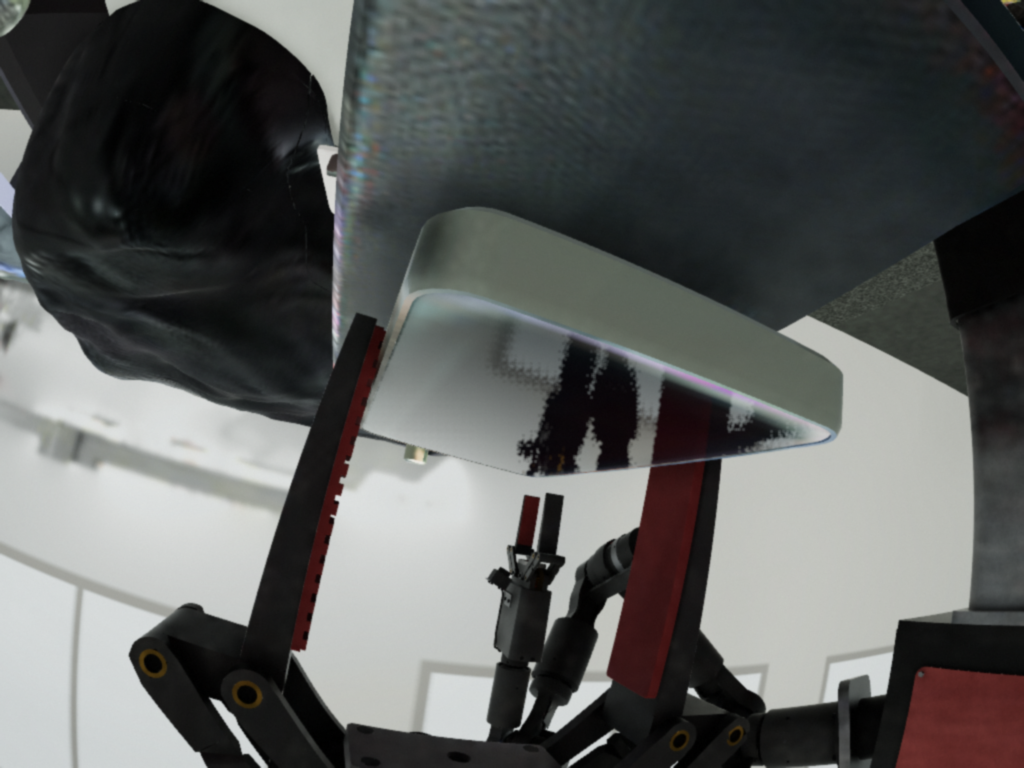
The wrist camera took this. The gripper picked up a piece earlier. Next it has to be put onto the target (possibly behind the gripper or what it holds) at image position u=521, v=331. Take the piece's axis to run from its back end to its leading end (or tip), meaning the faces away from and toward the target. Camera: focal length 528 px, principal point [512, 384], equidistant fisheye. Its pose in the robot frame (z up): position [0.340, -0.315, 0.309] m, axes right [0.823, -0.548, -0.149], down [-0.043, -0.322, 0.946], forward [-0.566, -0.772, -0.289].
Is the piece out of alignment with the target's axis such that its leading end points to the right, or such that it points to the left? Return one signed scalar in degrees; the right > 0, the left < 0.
4

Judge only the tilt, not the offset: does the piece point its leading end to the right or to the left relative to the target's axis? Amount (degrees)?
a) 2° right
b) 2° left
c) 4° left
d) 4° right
d

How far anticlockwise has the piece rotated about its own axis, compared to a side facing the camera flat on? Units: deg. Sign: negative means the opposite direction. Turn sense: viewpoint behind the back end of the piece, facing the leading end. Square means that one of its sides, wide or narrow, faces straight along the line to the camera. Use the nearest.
-16

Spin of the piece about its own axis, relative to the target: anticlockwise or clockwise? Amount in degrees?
Clockwise, 1°

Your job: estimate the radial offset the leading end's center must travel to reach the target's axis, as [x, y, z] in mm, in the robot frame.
[-8.5, -8.2, 0.0]

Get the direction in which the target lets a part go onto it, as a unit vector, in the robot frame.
[0.00, 0.00, -1.00]

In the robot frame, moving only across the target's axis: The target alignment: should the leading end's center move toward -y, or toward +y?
-y

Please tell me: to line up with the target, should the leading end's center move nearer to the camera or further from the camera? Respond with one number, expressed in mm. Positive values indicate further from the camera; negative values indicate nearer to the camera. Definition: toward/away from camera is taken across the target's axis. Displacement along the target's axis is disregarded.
12

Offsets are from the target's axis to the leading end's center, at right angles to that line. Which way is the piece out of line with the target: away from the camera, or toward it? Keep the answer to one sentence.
It is out of line toward the camera.

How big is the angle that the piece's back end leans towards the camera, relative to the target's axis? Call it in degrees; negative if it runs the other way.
-1
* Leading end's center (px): [520, 389]
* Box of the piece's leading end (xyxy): [367, 183, 855, 448]
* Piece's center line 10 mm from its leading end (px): [512, 423]
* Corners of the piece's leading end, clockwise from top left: [447, 183], [855, 367], [540, 448], [367, 398]
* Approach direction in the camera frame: [0.15, -0.95, 0.29]
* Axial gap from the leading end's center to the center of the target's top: 22 mm
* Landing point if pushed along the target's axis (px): [530, 318]
